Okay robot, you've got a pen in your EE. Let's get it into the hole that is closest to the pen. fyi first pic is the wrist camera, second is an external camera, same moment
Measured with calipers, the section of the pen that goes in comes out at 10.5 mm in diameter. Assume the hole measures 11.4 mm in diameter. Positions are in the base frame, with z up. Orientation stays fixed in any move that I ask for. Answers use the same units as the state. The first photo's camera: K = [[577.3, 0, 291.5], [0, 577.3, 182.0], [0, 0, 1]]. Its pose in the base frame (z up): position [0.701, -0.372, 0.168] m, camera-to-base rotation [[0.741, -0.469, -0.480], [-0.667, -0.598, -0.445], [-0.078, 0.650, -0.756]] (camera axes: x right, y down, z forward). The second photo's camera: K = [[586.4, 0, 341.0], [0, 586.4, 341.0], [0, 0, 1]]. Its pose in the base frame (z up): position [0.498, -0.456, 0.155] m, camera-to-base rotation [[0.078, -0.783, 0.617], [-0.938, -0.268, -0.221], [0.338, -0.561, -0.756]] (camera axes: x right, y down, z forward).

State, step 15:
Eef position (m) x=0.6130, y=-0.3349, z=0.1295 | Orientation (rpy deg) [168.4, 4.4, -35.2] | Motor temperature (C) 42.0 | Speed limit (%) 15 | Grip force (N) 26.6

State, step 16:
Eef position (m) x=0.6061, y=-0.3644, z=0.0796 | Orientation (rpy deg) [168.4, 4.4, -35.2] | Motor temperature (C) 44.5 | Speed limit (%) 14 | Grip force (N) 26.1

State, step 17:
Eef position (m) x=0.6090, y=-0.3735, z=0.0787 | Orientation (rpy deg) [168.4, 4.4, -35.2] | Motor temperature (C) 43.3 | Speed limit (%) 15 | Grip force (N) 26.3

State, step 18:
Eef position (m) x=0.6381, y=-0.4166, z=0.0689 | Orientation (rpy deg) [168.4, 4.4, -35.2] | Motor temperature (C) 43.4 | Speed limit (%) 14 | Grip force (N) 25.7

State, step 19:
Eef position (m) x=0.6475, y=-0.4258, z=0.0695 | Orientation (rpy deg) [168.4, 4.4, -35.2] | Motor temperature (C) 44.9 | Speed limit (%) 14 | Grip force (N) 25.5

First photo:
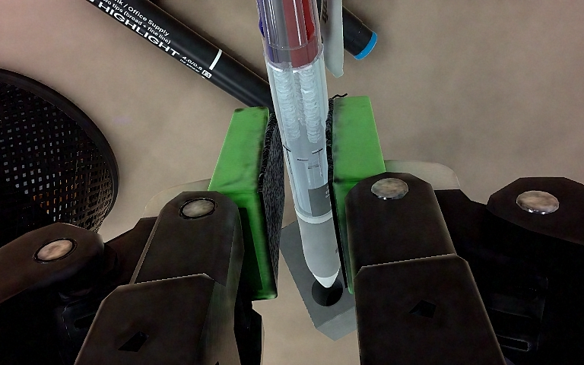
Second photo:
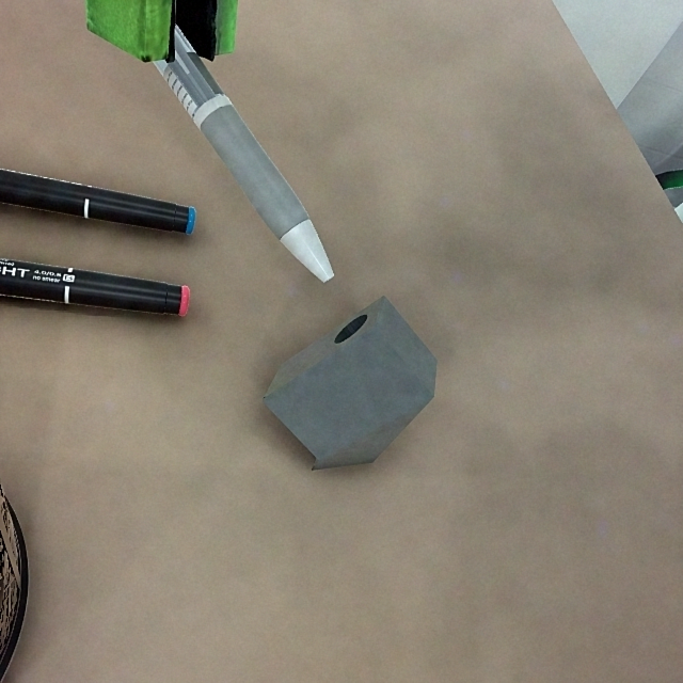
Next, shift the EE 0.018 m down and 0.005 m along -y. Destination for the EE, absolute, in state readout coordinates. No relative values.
x=0.6475, y=-0.4308, z=0.0515
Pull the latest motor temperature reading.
44.9 C
